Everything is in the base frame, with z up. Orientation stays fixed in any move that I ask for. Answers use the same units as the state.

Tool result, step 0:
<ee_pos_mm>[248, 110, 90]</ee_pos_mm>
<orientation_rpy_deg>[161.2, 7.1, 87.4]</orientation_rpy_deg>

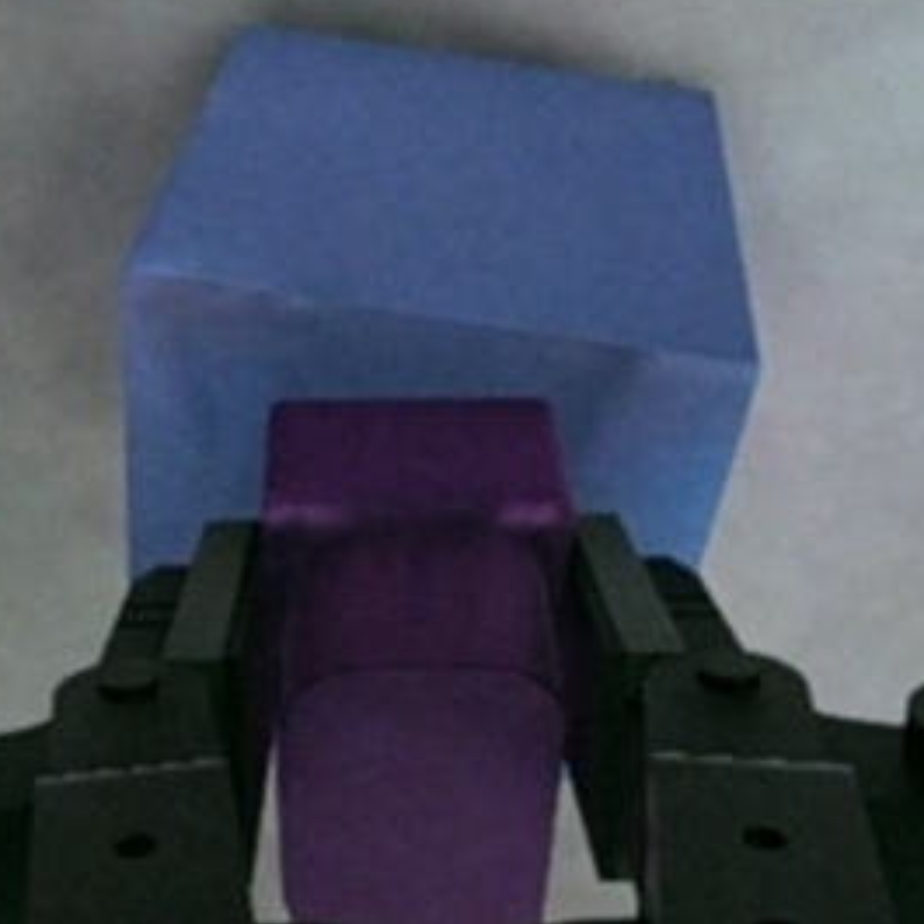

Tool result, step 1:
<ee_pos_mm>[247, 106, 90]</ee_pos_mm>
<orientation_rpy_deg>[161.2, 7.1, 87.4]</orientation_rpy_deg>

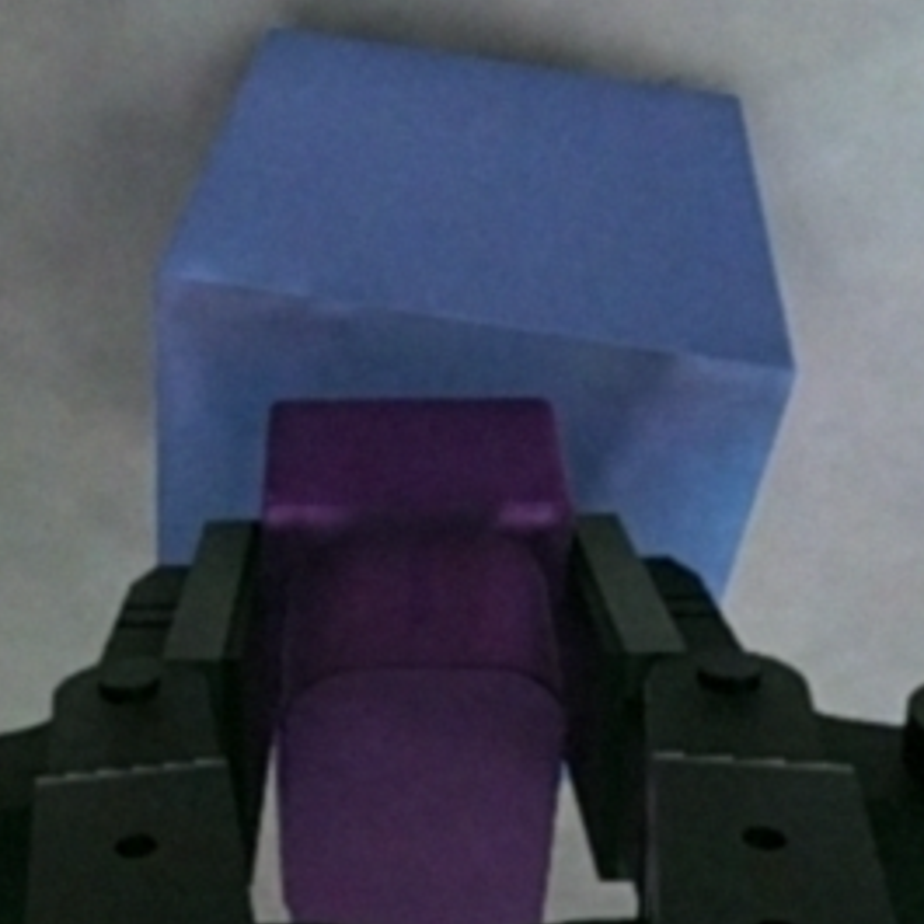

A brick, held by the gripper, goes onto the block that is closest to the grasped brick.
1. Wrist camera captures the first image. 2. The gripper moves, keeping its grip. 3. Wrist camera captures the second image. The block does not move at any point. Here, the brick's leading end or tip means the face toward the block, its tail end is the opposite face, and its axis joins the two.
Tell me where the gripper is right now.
[247, 106, 90]
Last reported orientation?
[161.2, 7.1, 87.4]
